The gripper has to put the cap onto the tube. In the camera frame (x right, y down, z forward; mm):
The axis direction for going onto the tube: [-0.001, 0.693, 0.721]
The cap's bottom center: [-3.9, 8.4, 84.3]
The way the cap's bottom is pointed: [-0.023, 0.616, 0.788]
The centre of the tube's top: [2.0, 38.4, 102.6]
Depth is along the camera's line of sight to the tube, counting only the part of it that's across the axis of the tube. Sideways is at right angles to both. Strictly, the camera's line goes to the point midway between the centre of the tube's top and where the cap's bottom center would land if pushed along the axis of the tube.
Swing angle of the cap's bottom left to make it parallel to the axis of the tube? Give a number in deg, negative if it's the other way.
-1
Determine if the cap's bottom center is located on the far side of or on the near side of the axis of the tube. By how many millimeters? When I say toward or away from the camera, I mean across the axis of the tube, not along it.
Far side, 9.1 mm
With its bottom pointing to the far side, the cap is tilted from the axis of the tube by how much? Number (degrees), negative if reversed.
6
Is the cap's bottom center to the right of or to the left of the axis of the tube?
Left
